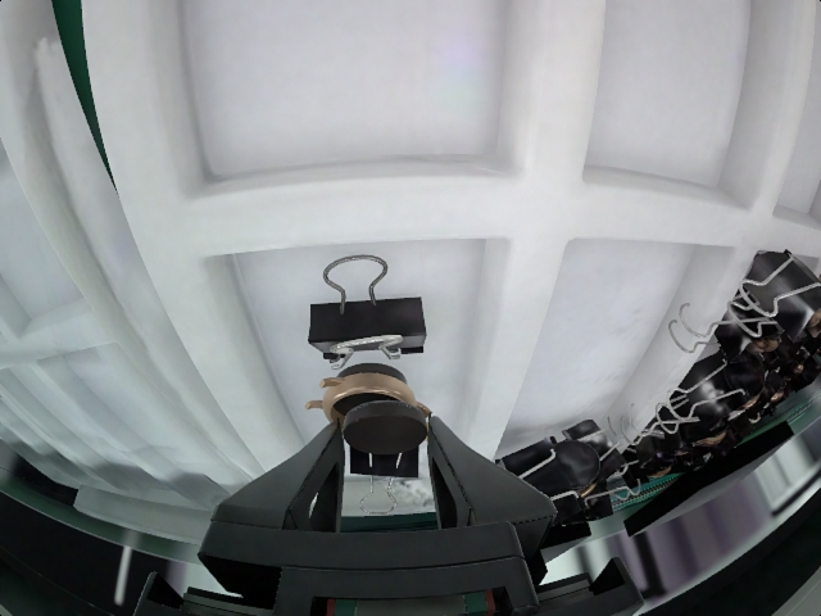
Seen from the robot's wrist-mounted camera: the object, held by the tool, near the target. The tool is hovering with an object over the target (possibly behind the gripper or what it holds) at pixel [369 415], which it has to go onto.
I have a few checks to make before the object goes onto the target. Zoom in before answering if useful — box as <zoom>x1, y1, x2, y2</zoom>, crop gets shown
<zoom>260, 300, 460, 500</zoom>
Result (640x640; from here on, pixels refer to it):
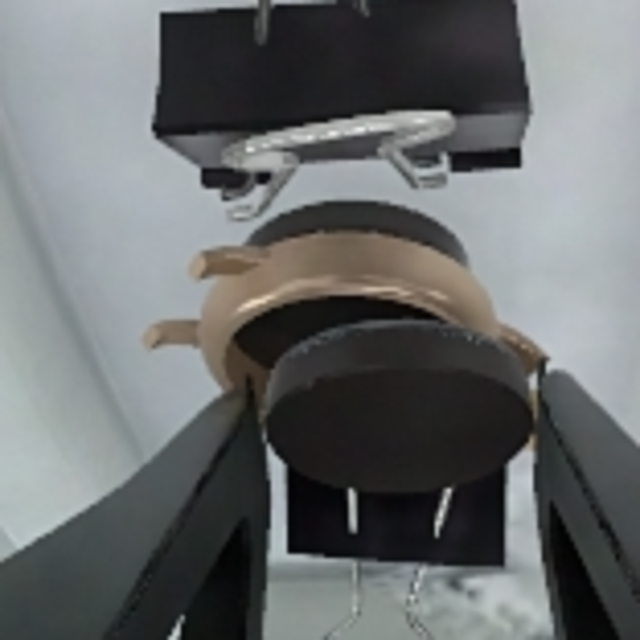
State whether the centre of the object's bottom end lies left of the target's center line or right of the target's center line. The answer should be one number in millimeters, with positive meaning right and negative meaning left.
7
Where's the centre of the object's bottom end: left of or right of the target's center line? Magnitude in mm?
Right, 7 mm
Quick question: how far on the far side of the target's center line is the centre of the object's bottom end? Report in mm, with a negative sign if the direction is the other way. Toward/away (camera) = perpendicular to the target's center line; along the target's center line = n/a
-5
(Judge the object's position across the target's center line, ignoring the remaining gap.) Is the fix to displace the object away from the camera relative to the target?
Yes
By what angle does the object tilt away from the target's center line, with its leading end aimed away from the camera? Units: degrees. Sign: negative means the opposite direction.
-1
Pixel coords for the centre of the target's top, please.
(348, 368)
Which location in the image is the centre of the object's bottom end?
(398, 390)
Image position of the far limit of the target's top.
(352, 437)
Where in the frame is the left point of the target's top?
(205, 368)
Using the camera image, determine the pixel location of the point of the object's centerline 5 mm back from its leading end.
(399, 423)
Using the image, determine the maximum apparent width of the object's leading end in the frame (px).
258 px
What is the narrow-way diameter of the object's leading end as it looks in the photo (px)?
132 px
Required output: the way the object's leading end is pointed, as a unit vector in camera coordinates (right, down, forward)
[-0.07, -0.65, 0.76]
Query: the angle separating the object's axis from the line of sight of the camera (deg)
59°
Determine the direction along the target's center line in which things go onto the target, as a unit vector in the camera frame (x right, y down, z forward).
[-0.08, -0.64, 0.76]
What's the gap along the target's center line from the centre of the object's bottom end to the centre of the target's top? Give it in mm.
7 mm
